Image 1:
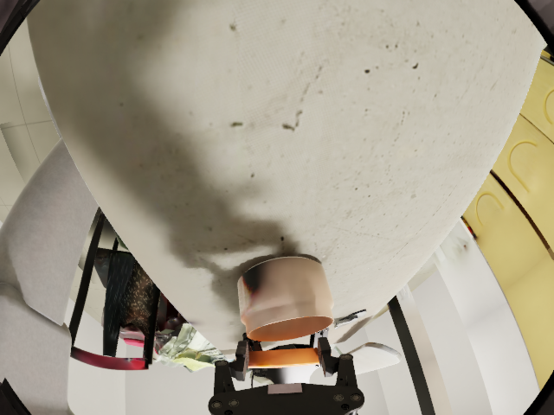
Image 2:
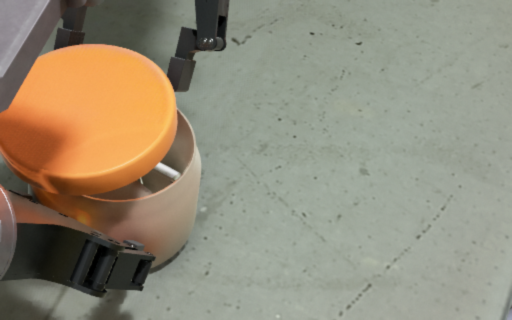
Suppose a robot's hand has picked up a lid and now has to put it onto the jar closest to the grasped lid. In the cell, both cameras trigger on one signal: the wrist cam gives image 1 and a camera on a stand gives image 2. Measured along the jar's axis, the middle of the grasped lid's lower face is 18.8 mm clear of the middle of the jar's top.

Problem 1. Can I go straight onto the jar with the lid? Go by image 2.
No. Swing the lid's back end 7.8 degrees right, pivoting on its leading end. Shift the lid 14.7 mm right and 6.5 mm away from the camera. Then push it straight on.
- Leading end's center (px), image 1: [283, 353]
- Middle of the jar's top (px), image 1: [291, 330]
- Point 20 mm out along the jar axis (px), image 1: [294, 350]
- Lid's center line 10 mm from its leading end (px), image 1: [283, 363]
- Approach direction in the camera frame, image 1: [-0.15, -0.72, 0.67]
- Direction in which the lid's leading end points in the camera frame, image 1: [-0.05, -0.79, 0.61]
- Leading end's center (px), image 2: [87, 124]
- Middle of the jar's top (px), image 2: [116, 141]
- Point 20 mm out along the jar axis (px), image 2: [117, 114]
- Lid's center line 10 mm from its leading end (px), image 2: [84, 111]
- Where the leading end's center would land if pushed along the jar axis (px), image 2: [86, 150]
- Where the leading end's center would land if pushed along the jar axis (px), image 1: [280, 335]
